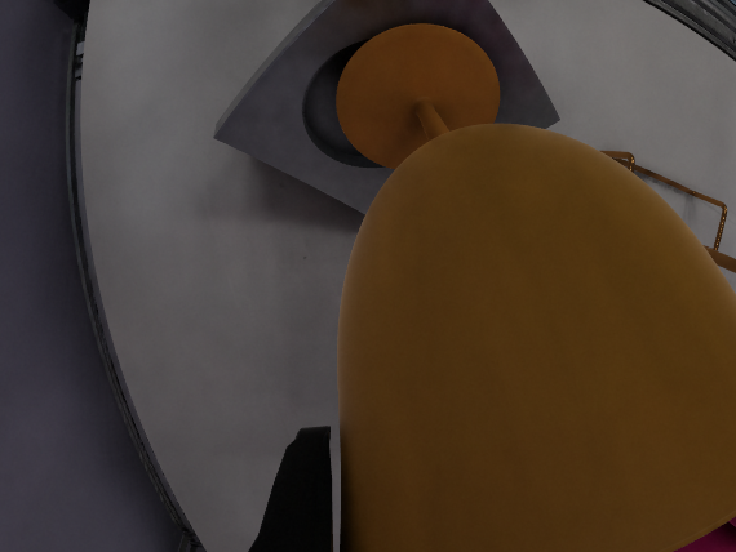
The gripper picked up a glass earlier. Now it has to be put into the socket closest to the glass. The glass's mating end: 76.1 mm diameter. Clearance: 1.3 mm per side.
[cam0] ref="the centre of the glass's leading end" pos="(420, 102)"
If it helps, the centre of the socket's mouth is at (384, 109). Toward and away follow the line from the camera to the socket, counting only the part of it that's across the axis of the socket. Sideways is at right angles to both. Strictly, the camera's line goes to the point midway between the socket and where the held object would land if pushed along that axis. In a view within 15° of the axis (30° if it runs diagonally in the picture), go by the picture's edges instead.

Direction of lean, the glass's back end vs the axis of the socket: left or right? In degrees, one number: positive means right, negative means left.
0
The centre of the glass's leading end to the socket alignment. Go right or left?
left
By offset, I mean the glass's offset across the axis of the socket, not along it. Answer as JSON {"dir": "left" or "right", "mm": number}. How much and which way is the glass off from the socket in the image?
{"dir": "right", "mm": 16.9}
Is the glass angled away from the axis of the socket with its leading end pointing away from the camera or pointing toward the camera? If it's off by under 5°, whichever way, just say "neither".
away
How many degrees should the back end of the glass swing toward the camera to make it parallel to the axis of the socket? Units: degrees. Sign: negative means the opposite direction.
-11
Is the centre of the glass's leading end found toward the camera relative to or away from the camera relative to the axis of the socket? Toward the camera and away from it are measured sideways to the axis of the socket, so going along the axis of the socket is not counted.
toward
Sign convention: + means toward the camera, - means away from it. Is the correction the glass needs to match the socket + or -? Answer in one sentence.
The correction is -.
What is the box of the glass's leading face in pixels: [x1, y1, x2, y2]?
[336, 23, 498, 169]
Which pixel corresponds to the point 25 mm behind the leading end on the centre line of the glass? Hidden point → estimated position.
(432, 124)
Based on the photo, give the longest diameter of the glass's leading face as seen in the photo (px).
164 px
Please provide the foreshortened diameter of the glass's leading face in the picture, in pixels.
145 px
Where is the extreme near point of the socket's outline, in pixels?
(350, 45)
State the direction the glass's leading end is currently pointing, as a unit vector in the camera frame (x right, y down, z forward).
[-0.10, -0.80, 0.59]
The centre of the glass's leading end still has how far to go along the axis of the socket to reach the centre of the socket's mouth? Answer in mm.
9.9 mm
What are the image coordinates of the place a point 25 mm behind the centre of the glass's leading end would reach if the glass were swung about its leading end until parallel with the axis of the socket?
(436, 133)
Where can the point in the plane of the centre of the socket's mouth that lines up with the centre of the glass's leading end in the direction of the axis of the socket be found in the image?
(414, 91)
